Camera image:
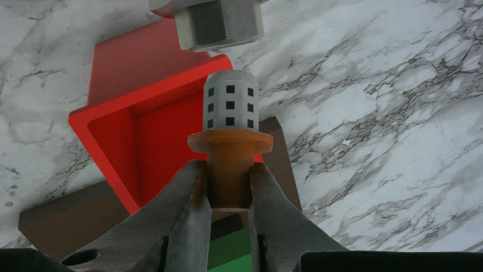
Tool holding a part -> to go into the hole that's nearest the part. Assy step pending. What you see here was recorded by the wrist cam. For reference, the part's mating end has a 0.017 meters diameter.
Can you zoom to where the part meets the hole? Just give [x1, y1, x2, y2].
[80, 10, 310, 240]
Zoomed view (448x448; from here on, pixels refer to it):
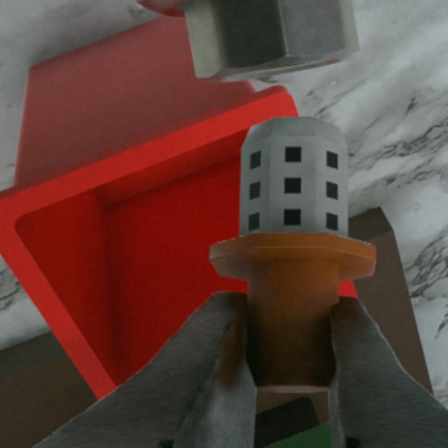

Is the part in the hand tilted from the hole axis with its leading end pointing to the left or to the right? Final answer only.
right

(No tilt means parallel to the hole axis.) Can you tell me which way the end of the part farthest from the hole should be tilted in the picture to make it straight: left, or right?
Right

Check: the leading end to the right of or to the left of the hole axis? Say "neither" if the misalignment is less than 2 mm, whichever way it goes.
neither

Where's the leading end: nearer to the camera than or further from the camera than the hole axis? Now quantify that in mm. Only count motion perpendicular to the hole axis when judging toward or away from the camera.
Hard to tell from this view: probably between 12.0 mm nearer and 3.0 mm further. A closer look or another angle would help.

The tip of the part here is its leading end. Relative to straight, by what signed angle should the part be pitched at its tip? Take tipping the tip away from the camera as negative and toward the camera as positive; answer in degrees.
+22°

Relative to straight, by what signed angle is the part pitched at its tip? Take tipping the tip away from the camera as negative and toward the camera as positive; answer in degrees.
-22°
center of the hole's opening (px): [280, 70]
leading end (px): [295, 132]
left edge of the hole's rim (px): [223, 80]
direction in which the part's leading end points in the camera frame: [0.01, -0.97, 0.25]
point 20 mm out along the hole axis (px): [300, 188]
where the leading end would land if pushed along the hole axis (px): [284, 68]
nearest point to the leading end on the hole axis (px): [290, 132]
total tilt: 24°
